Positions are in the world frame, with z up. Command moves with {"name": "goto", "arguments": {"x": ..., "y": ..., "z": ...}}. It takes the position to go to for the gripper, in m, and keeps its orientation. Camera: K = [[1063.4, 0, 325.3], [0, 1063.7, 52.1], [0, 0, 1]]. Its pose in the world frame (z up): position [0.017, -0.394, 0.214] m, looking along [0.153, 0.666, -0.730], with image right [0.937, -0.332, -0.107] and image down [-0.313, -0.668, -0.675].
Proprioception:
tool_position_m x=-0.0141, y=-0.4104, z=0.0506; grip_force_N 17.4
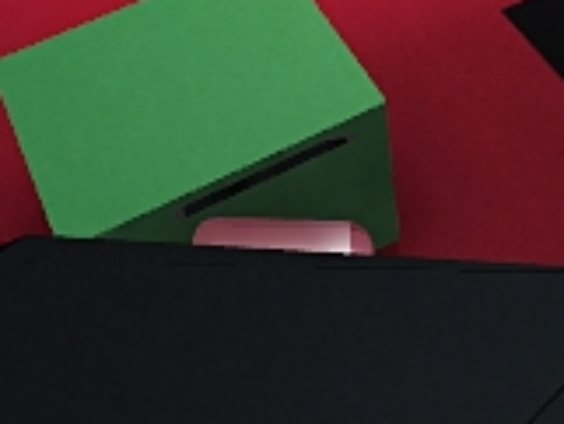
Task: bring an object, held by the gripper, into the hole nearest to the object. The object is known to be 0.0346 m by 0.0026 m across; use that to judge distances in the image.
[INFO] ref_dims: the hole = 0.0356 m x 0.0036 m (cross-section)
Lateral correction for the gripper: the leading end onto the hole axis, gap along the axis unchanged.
{"name": "goto", "arguments": {"x": -0.0132, "y": -0.4103, "z": 0.0575}}
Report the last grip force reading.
17.4 N
